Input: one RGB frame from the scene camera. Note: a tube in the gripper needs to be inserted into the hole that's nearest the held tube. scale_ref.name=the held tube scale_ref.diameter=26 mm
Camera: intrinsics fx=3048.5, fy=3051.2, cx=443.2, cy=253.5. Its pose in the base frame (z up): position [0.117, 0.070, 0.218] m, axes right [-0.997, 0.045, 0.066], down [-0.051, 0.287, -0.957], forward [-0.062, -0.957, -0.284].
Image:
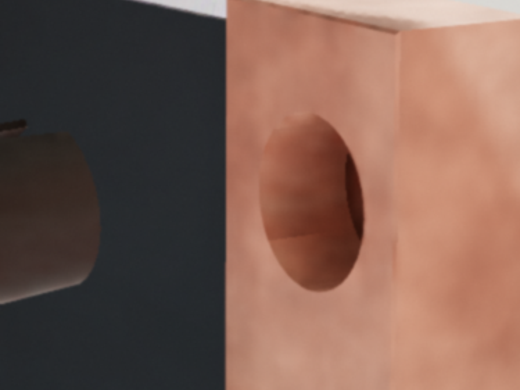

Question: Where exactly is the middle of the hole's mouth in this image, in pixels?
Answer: (310, 202)
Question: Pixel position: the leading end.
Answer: (52, 201)
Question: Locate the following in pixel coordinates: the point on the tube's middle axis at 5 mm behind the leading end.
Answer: (23, 207)
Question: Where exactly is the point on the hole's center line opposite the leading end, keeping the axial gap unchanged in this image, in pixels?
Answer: (78, 234)
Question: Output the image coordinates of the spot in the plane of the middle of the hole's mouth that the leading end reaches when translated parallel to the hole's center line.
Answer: (283, 170)
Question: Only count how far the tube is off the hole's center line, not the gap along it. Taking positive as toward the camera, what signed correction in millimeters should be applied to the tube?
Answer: +6 mm
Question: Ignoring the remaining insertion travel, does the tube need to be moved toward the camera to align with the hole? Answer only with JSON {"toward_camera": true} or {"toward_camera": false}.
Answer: {"toward_camera": true}
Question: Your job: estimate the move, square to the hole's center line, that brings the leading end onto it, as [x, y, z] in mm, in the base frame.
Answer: [-4.4, 6.3, -3.1]
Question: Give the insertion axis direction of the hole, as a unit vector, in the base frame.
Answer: [-0.82, -0.58, 0.00]
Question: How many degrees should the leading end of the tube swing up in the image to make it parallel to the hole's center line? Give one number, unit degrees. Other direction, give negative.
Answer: -5
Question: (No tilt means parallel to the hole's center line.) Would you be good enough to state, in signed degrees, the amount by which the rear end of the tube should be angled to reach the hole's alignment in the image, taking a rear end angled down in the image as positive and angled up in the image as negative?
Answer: -5°
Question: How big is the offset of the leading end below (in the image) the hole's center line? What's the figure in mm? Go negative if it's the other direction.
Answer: -5
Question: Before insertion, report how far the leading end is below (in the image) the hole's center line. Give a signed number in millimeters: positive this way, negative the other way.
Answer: -5
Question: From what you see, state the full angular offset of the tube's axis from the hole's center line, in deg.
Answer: 5
